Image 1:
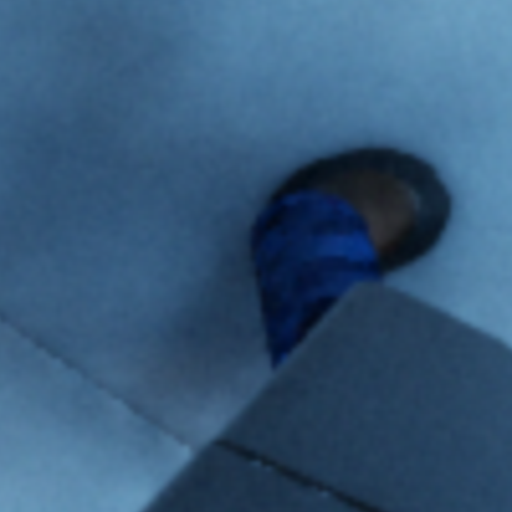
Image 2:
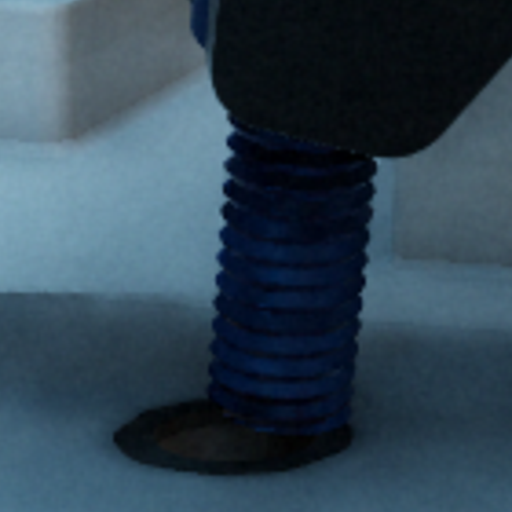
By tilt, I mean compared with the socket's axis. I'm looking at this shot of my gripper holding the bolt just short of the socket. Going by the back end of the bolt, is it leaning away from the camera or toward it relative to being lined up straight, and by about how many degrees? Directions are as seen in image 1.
Toward the camera, 8°

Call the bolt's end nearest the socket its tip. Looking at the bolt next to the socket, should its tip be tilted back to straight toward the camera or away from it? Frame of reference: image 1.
Its tip should be tilted back toward the camera.

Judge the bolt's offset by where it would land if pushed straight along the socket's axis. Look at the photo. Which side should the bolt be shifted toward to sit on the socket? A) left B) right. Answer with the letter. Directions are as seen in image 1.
B

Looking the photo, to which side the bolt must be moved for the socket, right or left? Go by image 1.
Right

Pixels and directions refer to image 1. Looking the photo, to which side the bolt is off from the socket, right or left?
Left
